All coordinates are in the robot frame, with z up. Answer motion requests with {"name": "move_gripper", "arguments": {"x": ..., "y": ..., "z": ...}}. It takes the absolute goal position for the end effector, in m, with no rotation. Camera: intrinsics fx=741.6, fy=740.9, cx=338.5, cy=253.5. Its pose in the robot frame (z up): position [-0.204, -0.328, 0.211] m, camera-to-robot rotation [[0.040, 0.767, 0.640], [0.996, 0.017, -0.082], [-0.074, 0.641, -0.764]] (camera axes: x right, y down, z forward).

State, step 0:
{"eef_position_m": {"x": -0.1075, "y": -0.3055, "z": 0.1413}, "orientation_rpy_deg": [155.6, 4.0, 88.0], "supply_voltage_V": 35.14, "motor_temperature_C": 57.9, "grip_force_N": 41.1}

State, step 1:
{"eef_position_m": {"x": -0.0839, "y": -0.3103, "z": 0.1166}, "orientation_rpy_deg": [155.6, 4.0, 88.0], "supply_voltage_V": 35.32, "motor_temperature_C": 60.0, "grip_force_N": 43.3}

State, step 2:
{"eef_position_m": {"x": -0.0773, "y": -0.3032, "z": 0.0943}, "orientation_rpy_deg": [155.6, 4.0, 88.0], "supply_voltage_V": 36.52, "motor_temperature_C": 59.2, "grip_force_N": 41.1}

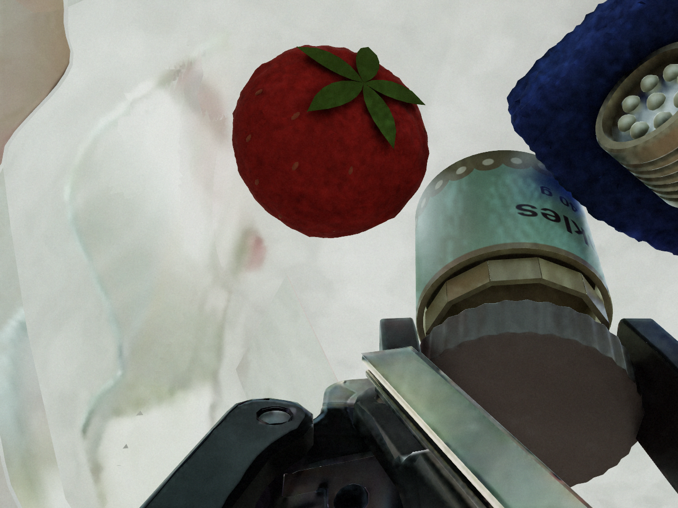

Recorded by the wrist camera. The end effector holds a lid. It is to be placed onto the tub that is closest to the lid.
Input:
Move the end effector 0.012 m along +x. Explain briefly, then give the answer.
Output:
Now at {"x": -0.0773, "y": -0.3032, "z": 0.0943}
Move by {"x": 0.0120, "y": 0.0000, "z": 0.0000}
x: -0.0773 + 0.0120 = -0.0653
y: -0.3032 + 0.0000 = -0.3032
z: 0.0943 + 0.0000 = 0.0943
Answer: {"name": "move_gripper", "arguments": {"x": -0.0653, "y": -0.3032, "z": 0.0943}}

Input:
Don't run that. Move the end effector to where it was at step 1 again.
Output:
{"name": "move_gripper", "arguments": {"x": -0.0839, "y": -0.3103, "z": 0.1166}}

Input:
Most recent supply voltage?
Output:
36.52 V
